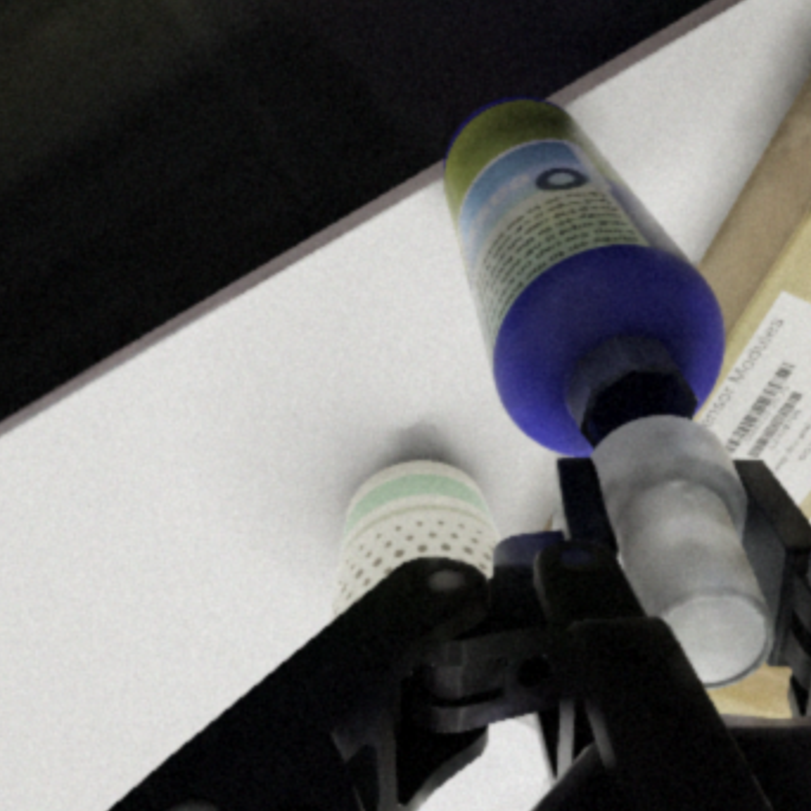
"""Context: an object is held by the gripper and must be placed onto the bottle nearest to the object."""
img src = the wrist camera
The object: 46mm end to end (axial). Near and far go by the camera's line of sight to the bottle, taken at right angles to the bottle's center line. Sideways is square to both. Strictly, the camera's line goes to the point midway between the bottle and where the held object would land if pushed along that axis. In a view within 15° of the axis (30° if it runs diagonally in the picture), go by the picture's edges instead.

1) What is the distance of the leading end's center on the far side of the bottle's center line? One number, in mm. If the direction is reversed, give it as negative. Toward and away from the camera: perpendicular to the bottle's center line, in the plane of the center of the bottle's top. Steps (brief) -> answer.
Leading end at (656, 482), bottle at (639, 415)
Gap along the axis ≈ 8.7 mm
Pushed straight on, it lands at (644, 456)
Its miss has a component of 38.6 px farther from the camera
Scale that way ≈ 4.06 px/mm
Offset = 38.6 / 4.06 = 9.5 mm
Answer: 9.5

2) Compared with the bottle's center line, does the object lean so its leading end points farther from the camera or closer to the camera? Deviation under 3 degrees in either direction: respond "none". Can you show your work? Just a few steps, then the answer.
If it were straight, the object would be seen about 41° from end-on
It's seen about 32° from end-on
Its tail end leans 41 - 32 = 9° closer to the camera, so its leading end points farther from the camera
Answer: farther

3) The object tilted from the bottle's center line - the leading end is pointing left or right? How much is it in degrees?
4 degrees right

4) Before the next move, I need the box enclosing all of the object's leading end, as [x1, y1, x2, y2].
[581, 414, 732, 545]

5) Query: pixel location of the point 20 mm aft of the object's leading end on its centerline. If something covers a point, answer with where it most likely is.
(677, 542)

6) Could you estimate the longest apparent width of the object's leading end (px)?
153

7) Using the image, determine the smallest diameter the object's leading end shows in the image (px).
128

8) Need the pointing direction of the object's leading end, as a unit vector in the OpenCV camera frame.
[-0.02, -0.46, 0.89]

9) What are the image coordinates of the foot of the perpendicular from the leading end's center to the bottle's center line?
(652, 440)
